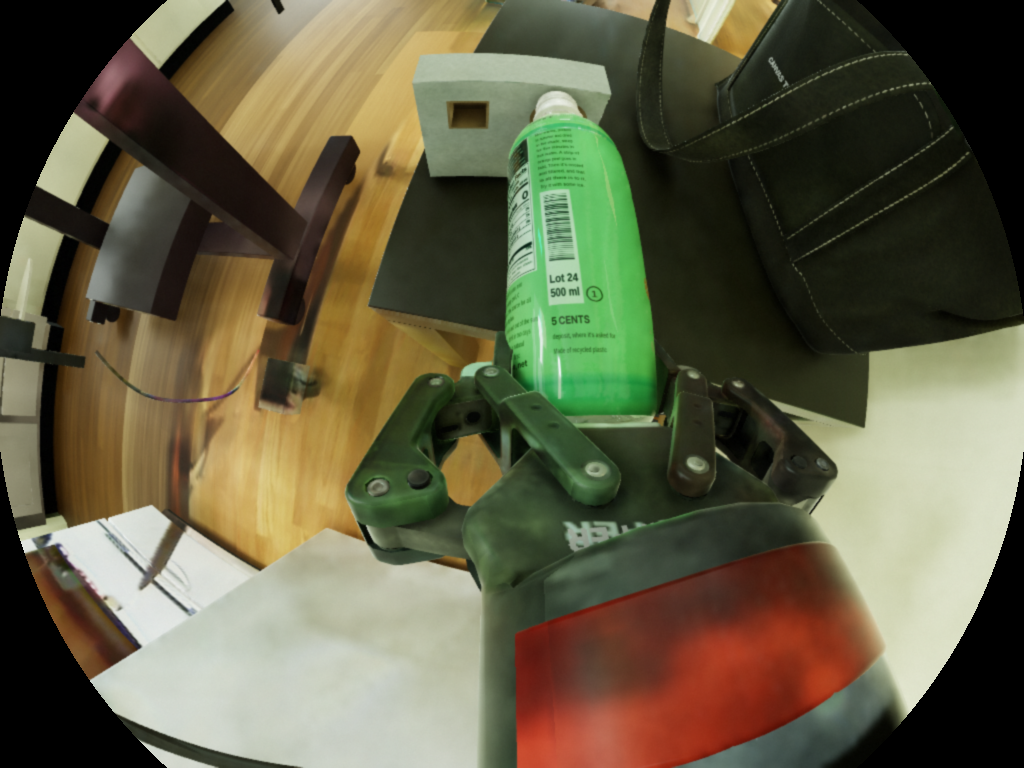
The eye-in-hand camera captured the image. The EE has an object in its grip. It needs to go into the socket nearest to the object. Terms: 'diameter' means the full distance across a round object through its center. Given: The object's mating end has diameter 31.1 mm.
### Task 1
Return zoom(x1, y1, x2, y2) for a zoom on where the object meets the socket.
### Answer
zoom(450, 0, 680, 230)
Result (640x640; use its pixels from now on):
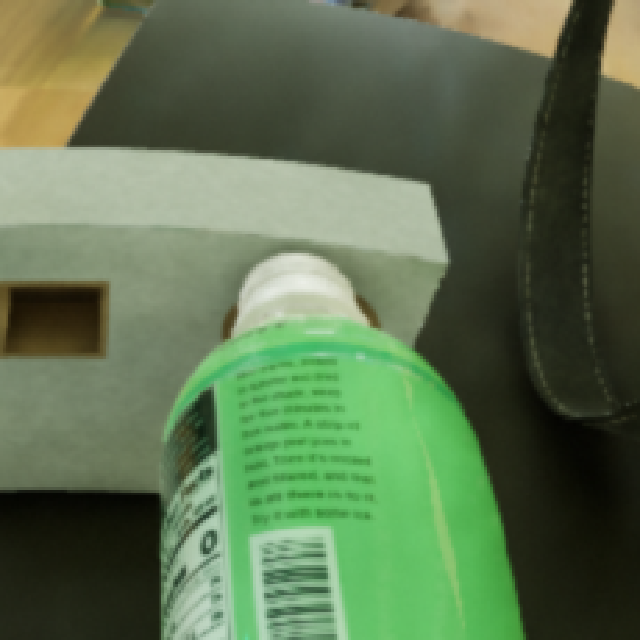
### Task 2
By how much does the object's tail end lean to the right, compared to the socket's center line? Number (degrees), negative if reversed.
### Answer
+1
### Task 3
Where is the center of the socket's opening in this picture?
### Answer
[301, 334]
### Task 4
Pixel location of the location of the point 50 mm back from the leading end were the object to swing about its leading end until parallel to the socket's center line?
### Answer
[308, 435]
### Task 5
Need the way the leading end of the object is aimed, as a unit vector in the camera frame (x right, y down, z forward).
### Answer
[0.00, -0.99, 0.16]
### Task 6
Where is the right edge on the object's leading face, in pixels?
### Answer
[347, 288]
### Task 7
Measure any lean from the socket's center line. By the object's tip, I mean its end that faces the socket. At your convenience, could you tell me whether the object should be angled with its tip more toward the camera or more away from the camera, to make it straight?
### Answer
Toward
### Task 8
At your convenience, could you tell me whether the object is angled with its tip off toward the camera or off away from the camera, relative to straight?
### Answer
Away
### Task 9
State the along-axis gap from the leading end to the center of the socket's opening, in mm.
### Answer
1.8 mm
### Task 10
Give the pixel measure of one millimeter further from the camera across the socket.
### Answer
2.6
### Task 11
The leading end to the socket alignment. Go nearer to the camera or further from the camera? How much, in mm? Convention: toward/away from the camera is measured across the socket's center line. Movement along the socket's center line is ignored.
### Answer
Further, 17.7 mm
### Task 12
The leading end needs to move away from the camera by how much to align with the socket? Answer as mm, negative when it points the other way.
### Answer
+17.7
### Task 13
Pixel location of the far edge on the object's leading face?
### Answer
[298, 328]
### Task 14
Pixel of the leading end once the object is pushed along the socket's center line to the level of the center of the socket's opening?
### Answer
[294, 287]
